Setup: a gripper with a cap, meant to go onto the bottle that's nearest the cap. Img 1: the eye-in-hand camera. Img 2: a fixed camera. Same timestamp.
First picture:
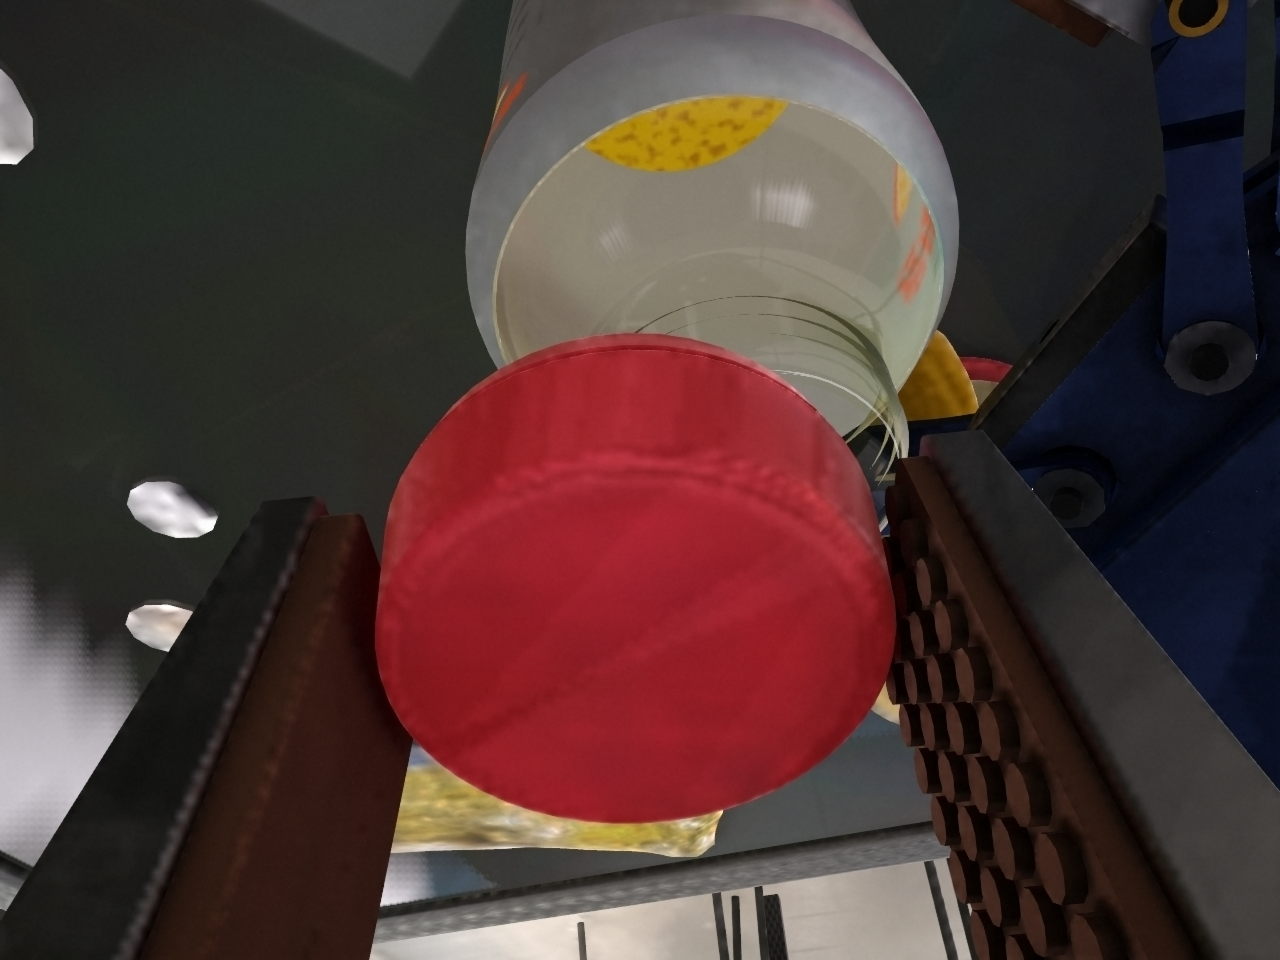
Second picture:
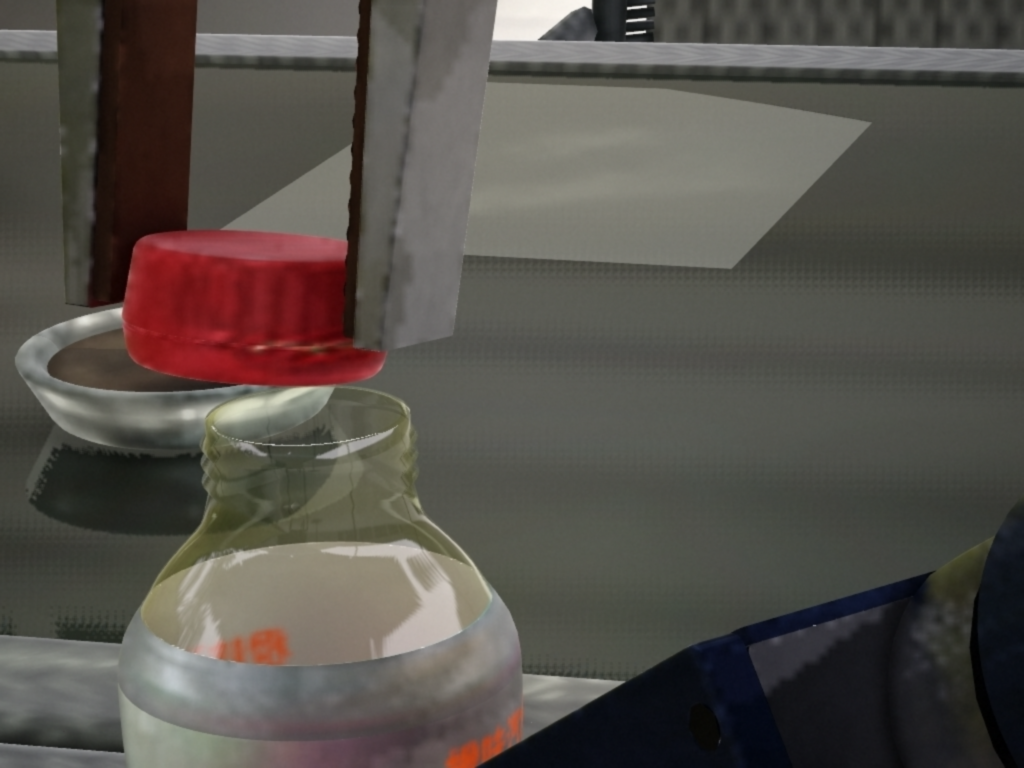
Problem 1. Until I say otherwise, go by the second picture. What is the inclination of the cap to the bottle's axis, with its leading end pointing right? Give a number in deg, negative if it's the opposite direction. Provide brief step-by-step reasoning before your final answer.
Leading end at (255, 366)
10 mm back along its center line: (258, 298)
If it were straight, that would be at (251, 300)
The difference has a component of 7.5 px right
At about 6.89 px/mm, that's 7.5 / 6.89 = 1.1 mm
Its tail end leans asin(1.1 / 10) = 6° that way, so its leading end points left
Answer: -6
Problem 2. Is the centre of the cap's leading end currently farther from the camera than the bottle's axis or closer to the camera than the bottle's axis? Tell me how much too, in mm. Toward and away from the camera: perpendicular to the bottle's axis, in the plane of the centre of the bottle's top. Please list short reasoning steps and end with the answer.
The second picture: leading end at (255, 366), bottle at (307, 415)
The first picture: leading end at (630, 521), bottle at (746, 495)
Let g be the gap along the axis, d the offset away from the second picture's camera, and s the offset to the right in the second picture
s ≈ -7.2 mm
In the second picture it looks 7.5 mm out along the axis: 0.95 g + 0.3 d = 7.5
In the first picture it looks 0.7 mm out along the axis: 0.72 g - 0.62 d - 0.3 s = 0.7
Solving: g = 5.2 mm, d = 8.4 mm
Answer: Farther, 8.4 mm
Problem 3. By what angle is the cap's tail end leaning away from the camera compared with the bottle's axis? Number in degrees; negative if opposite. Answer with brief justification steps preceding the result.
If it were straight, the cap would be seen about 73° from end-on
It's seen about 81° from end-on
Its tail end leans 81 - 73 = 8° farther from the camera, so its leading end points closer to the camera
Answer: 8
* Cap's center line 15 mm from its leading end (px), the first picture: (637, 646)
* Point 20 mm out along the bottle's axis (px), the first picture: (776, 680)
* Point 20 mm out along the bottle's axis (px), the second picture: (300, 281)
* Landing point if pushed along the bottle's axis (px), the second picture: (256, 400)
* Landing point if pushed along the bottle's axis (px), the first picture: (629, 479)
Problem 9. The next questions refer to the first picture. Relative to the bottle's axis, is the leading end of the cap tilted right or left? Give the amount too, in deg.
Left, 2°
